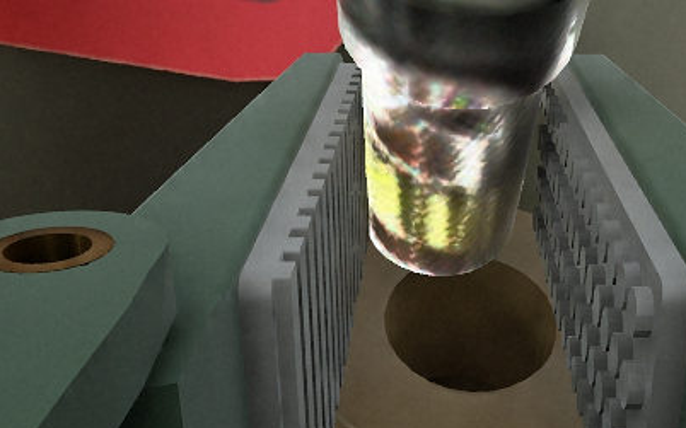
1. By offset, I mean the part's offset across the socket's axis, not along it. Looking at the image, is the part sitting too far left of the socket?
Yes

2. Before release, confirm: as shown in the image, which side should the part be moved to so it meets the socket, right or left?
Right

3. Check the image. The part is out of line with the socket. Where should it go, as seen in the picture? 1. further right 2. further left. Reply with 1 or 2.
1

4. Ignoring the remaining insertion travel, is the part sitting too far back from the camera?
No.

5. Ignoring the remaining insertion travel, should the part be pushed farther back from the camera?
Yes.

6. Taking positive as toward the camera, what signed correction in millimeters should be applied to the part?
-0.6 mm

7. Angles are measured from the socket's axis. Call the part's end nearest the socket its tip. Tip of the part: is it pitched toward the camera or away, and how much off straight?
Away, 7°

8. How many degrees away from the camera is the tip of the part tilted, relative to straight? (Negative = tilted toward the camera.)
7°
